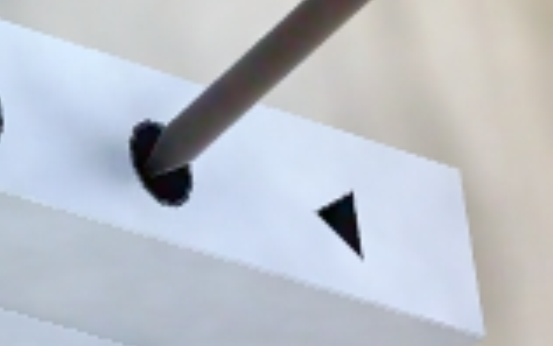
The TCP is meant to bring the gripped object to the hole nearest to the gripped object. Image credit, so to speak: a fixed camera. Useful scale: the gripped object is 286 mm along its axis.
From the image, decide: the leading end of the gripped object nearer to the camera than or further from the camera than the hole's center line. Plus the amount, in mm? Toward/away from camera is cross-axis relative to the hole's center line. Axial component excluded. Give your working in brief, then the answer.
Leading end at (148, 171), hole at (161, 163)
Gap along the axis ≈ 0.4 mm
Pushed straight in, it lands at (146, 172)
Its miss has a component of 17.5 px nearer to the camera
Scale that way ≈ 5.19 px/mm
Offset = 17.5 / 5.19 = 3.4 mm
Final answer: Nearer, 3.4 mm
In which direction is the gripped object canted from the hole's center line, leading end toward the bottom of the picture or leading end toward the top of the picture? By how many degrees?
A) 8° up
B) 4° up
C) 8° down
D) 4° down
C
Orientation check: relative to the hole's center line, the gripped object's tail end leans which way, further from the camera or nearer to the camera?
Nearer
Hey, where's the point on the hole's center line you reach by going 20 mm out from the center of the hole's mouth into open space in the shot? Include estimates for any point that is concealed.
(294, 100)
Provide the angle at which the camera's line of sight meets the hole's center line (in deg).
55°
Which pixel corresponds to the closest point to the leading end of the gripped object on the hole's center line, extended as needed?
(163, 162)
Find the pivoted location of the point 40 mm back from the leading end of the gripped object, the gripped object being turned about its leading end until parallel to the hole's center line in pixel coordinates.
(419, 43)
